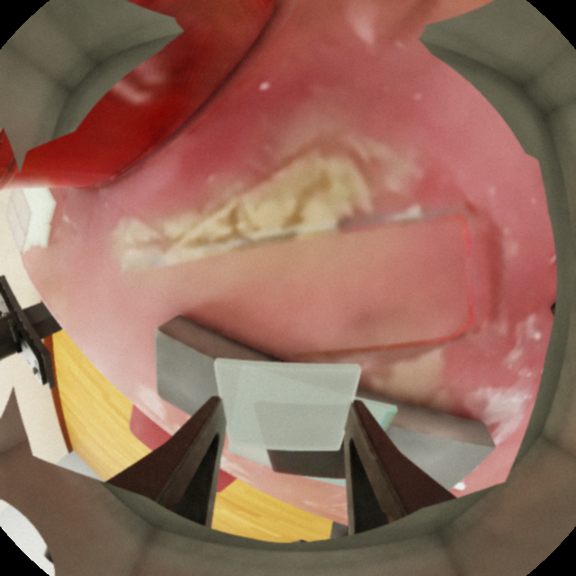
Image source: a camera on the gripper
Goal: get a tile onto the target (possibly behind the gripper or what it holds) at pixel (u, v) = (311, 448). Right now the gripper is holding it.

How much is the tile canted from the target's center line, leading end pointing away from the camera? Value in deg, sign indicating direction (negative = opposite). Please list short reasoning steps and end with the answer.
If it were straight, the tile would be seen about 44° from end-on
It's seen about 49° from end-on
Its back end leans 49 - 44 = 5° away from the camera, so its leading end points toward the camera
Answer: -5

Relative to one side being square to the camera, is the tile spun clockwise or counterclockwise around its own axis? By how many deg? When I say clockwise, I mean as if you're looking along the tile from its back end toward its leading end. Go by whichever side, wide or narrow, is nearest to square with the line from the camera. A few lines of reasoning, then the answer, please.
Across its leading end, its midline runs from (223, 406) to (348, 411)
Square to the camera, that would run from (223, 405) to (348, 412)
So it's rolled about 1° counterclockwise
Answer: counterclockwise, 1 degree

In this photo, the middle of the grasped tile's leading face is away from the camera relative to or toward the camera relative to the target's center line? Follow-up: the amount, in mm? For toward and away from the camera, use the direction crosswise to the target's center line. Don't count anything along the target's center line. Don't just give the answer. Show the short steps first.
Leading end at (285, 411), target at (311, 448)
Gap along the axis ≈ 8.2 mm
Pushed straight on, it lands at (290, 399)
Its miss has a component of 42.2 px toward the camera
Scale that way ≈ 1.43 px/mm
Offset = 42.2 / 1.43 = 29.5 mm
Answer: toward, 29.5 mm

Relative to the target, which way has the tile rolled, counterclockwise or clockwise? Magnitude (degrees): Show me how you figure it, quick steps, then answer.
Across its leading end, its midline runs from (223, 406) to (348, 411)
Matched to the target, that would run from (225, 413) to (349, 404)
So it's rolled about 10° clockwise
Answer: clockwise, 10 degrees

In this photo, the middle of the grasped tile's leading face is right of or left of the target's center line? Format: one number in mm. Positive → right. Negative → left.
-15.7

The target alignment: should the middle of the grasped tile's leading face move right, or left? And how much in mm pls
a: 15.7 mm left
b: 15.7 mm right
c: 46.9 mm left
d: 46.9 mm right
b

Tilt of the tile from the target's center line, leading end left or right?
left
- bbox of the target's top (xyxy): [253, 404, 363, 479]
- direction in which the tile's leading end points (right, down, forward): [0.03, -0.36, 0.93]
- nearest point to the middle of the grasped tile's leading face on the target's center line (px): (308, 460)
